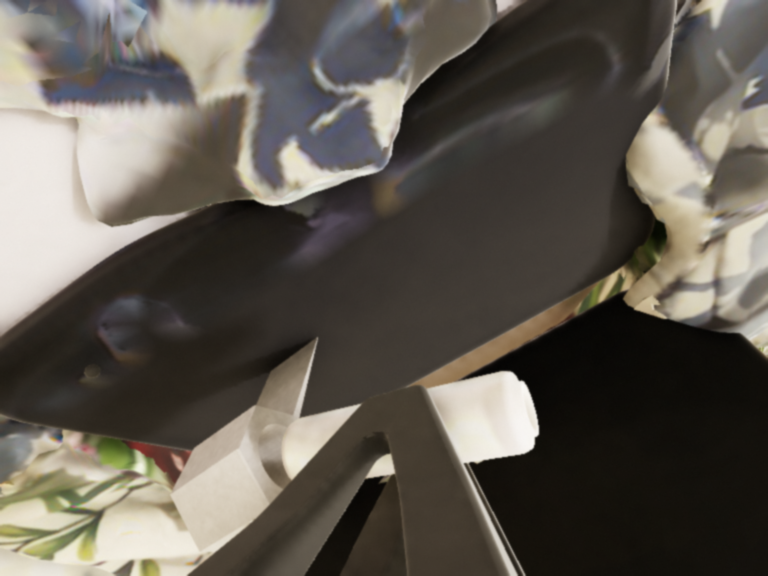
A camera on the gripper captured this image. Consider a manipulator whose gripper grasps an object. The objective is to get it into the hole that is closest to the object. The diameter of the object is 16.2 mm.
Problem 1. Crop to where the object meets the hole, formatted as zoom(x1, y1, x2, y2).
zoom(150, 136, 590, 576)
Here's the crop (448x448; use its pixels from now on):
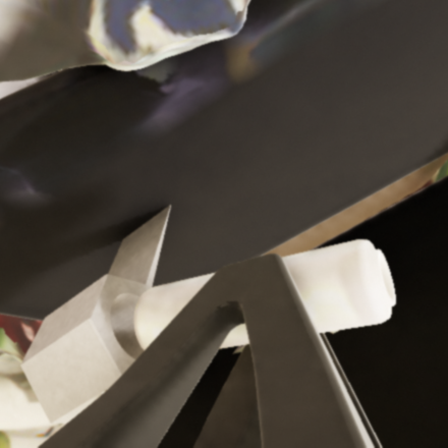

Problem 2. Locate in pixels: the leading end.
(149, 323)

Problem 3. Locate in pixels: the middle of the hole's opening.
(137, 326)

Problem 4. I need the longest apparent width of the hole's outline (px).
73

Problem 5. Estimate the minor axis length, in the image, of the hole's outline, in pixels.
46

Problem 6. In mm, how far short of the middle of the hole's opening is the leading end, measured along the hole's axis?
7.4 mm

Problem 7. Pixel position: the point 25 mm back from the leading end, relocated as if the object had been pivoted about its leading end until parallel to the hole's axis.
(228, 272)

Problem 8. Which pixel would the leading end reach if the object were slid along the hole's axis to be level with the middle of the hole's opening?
(127, 336)

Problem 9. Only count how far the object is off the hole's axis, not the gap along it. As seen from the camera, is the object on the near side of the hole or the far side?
near

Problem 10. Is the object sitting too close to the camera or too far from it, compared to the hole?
Too close

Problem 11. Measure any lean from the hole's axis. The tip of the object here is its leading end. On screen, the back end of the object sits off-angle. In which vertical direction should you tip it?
Up

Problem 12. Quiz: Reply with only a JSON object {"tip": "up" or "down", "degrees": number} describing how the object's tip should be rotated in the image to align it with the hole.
{"tip": "down", "degrees": 17.1}

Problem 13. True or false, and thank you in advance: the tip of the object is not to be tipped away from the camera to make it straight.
True

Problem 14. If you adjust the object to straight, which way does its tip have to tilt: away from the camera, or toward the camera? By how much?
Toward the camera, 4.0 degrees

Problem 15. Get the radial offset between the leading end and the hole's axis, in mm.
5.4
